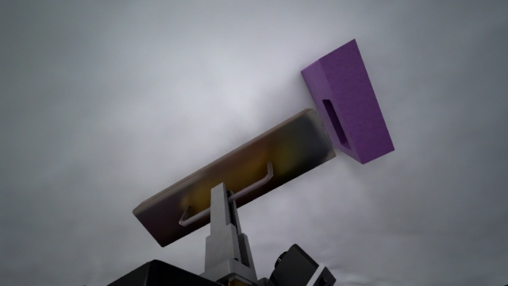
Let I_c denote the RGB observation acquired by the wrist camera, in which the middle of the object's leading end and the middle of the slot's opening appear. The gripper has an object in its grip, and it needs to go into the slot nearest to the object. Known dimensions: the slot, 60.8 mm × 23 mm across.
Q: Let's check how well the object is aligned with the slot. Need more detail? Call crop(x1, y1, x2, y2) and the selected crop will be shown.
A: crop(140, 0, 420, 280)
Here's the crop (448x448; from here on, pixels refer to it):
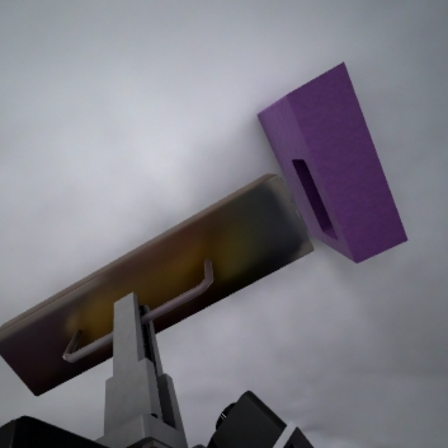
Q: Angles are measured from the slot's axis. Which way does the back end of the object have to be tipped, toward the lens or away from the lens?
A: Away from the lens
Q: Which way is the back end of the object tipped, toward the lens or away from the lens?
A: Toward the lens
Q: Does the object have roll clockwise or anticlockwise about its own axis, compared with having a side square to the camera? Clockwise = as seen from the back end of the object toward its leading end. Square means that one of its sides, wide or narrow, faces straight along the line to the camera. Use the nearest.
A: clockwise
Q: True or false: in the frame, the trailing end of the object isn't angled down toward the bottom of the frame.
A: False
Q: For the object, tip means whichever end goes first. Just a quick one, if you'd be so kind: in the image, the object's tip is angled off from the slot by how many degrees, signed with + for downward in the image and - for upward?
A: -2.1°
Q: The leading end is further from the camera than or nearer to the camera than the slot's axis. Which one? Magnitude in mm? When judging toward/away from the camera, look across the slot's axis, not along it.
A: Unclear from this view: somewhere between 12 mm nearer and 1 mm nearer. I'd look again from closer, or from another side.
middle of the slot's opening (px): (314, 199)
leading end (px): (292, 210)
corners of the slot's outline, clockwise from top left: (290, 159), (304, 159), (339, 241), (322, 232)
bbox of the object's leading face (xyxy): [268, 172, 316, 250]
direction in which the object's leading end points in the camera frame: [0.87, -0.49, -0.10]
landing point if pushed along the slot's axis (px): (317, 197)
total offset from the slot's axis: 7 mm
